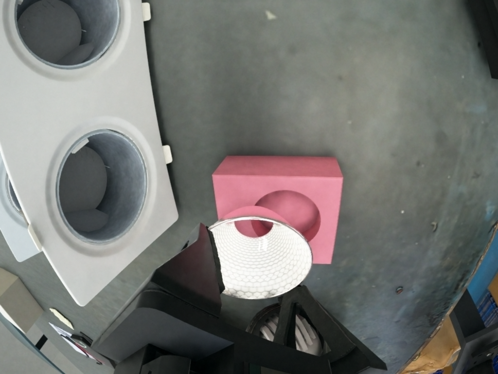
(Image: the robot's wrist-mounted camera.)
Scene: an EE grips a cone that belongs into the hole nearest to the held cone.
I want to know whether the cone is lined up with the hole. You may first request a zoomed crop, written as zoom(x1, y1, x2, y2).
zoom(190, 130, 380, 320)
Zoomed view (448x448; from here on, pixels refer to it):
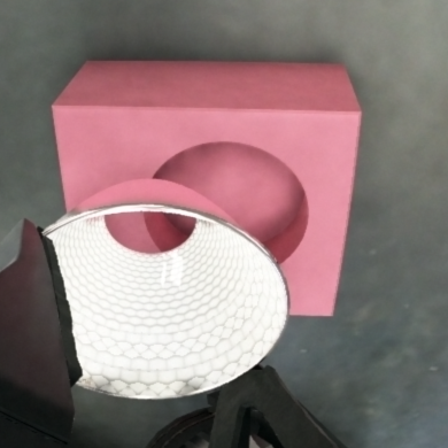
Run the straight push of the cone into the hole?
Not yet. Tilt the cone's back end 9° left and 3° towards the camera, pivoting on its leading end. Move the cone 22.9 mm right and 1.8 mm away from the camera. Then push it straight in.
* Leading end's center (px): [150, 219]
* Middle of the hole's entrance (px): [225, 215]
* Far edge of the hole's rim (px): [209, 277]
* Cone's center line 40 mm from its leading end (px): [146, 316]
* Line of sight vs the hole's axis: 34°
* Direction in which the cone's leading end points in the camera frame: [0.04, -0.51, 0.86]
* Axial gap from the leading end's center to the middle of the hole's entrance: 12.4 mm
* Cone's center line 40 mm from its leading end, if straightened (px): [123, 308]
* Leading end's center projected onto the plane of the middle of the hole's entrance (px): [156, 197]
